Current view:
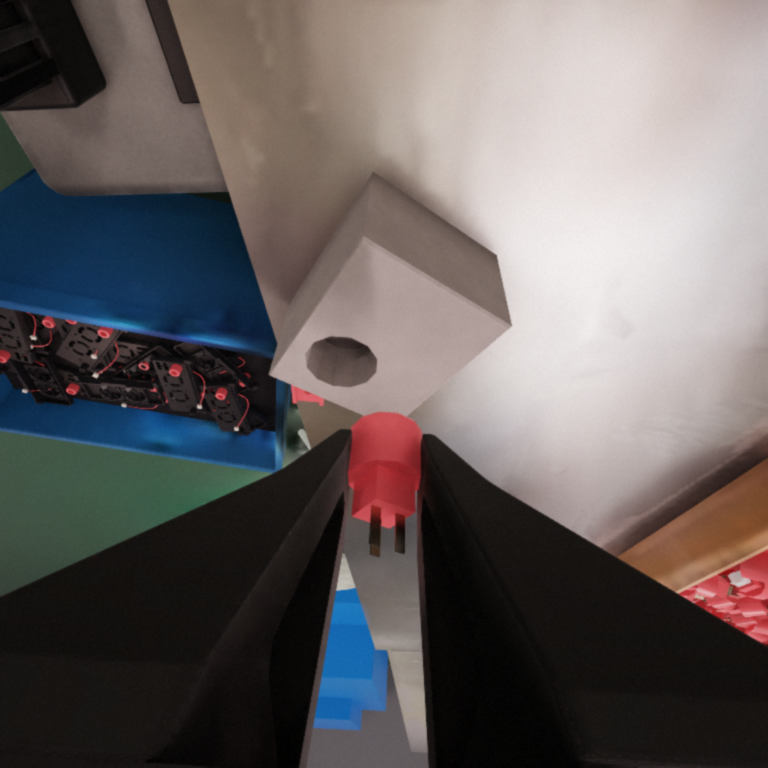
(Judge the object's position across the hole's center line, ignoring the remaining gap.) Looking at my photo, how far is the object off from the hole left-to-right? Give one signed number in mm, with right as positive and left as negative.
+13.9 mm
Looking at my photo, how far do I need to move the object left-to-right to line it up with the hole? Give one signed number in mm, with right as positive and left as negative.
-13.9 mm
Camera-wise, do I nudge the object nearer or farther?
farther
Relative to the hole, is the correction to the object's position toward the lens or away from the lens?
Away from the lens
